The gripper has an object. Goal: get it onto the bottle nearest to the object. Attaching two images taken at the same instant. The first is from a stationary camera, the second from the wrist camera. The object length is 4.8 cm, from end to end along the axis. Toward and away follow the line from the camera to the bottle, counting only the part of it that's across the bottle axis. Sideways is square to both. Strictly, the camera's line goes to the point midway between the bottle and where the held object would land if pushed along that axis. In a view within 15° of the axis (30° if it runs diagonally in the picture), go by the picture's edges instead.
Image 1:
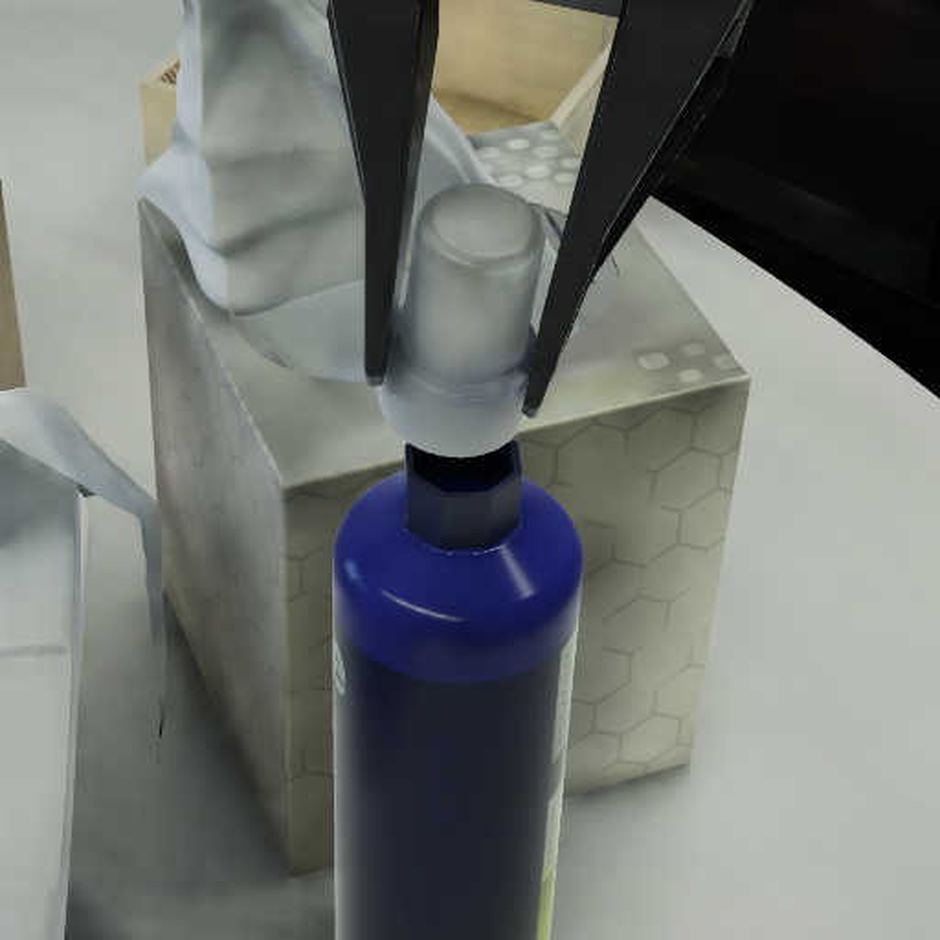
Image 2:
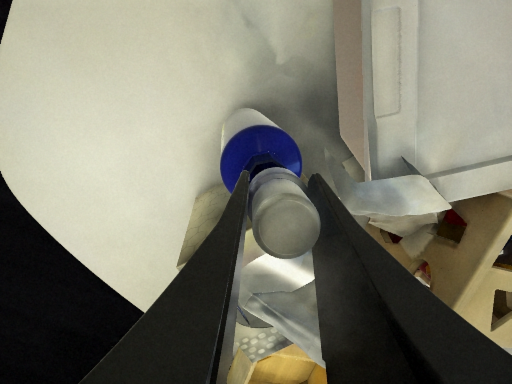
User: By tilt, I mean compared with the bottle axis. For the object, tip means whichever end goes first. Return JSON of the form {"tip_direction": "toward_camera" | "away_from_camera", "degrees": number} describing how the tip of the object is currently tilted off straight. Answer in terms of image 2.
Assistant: {"tip_direction": "away_from_camera", "degrees": 10.7}

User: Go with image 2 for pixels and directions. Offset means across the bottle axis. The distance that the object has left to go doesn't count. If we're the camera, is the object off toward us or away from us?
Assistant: away from us
